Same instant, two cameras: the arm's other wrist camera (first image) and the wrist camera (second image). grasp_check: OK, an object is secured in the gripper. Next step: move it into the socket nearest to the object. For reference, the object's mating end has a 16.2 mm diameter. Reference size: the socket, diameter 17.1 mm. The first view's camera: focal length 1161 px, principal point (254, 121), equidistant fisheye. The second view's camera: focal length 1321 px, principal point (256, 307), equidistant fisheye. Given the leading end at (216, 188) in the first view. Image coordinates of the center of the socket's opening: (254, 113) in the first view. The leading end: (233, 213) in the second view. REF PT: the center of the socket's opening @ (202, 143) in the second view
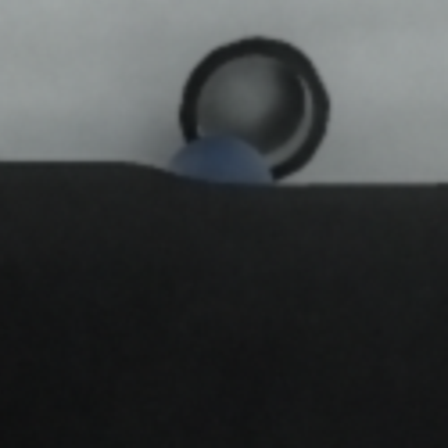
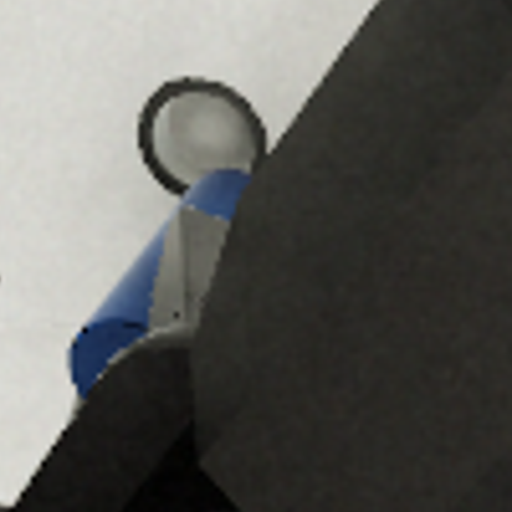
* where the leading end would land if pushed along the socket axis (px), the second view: (239, 206)
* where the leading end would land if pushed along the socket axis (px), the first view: (215, 183)
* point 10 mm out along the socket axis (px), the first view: (261, 127)
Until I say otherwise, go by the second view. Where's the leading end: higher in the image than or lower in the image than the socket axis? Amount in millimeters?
lower, 10.3 mm
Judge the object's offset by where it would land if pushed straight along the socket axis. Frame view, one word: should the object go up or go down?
up
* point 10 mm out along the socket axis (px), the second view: (182, 166)
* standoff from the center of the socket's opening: 3.0 mm
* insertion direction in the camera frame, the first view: [-0.10, -0.21, 0.97]
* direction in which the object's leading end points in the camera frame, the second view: [0.27, -0.47, 0.84]
